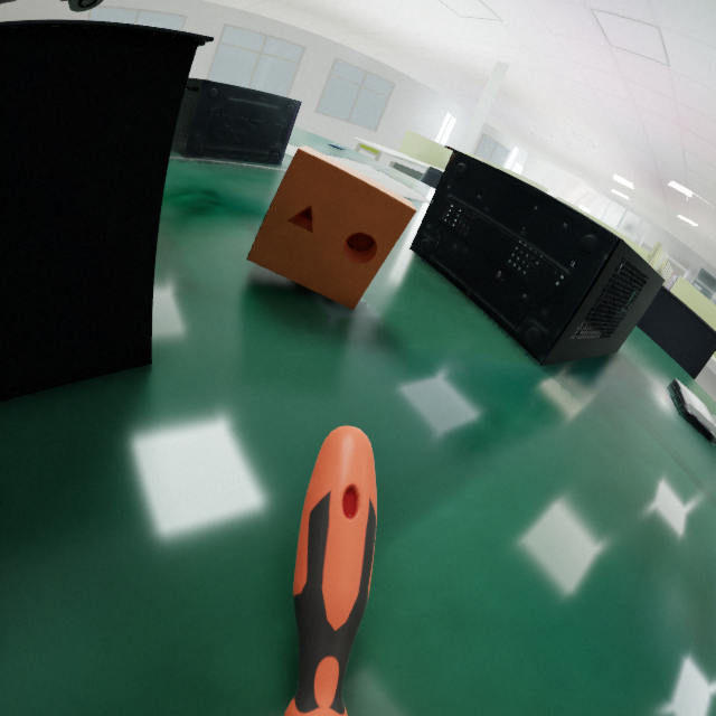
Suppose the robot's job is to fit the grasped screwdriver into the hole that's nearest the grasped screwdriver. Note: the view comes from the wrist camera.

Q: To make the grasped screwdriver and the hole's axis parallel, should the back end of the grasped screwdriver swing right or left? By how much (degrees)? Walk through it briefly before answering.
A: Leading end at (349, 428)
50 mm back along its center line: (334, 566)
If it were straight, that would be at (344, 555)
The difference has a component of 11.3 px left
At about 3.4 px/mm, that's 11.3 / 3.4 = 3.3 mm
Its back end leans asin(3.3 / 50) = 4° that way, so its leading end points right
=> Right, 4°
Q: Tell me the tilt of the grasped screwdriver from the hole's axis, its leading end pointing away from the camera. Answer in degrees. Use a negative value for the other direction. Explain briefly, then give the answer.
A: If it were straight, the grasped screwdriver would be seen about 47° from end-on
It's seen about 63° from end-on
Its back end leans 63 - 47 = 16° away from the camera, so its leading end points towards the camera
=> -16
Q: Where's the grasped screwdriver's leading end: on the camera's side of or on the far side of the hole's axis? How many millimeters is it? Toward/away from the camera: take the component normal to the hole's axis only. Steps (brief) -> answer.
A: Leading end at (349, 428), hole at (360, 248)
Gap along the axis ≈ 196.8 mm
Pushed straight in, it lands at (357, 247)
Its miss has a component of 0.2 px towards the camera
Scale that way ≈ 1.14 px/mm
Offset = 0.2 / 1.14 = 0.2 mm
=> Camera's side, 0.2 mm
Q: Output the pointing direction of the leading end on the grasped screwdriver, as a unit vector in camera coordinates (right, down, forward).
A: [0.09, -0.79, 0.61]
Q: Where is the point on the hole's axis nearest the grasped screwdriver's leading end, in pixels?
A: (356, 428)
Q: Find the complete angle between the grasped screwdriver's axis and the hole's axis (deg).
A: 17°
